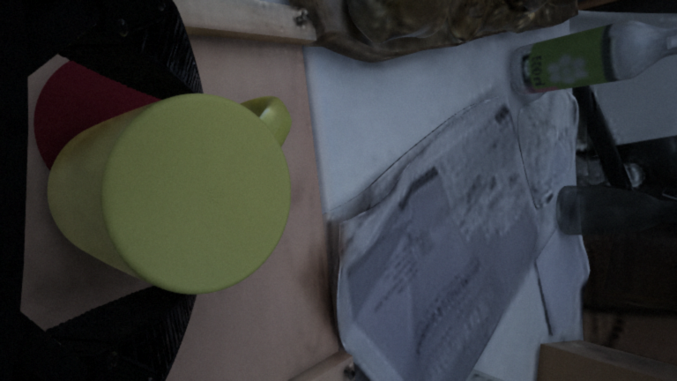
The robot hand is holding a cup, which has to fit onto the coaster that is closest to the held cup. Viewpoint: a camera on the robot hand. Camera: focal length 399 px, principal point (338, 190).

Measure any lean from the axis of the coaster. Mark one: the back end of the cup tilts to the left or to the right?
right
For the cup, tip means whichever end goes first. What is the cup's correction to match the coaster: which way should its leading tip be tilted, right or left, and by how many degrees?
Right, 3 degrees
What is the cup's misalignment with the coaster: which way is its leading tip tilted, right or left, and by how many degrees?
Left, 3 degrees
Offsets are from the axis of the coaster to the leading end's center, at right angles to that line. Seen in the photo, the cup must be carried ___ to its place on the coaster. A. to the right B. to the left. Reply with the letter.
A
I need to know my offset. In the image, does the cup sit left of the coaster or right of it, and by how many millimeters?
Left of it, 3 mm
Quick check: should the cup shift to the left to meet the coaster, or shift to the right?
It should shift to the right.
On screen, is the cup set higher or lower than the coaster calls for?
lower
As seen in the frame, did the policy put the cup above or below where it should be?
Below
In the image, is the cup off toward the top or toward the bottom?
Bottom
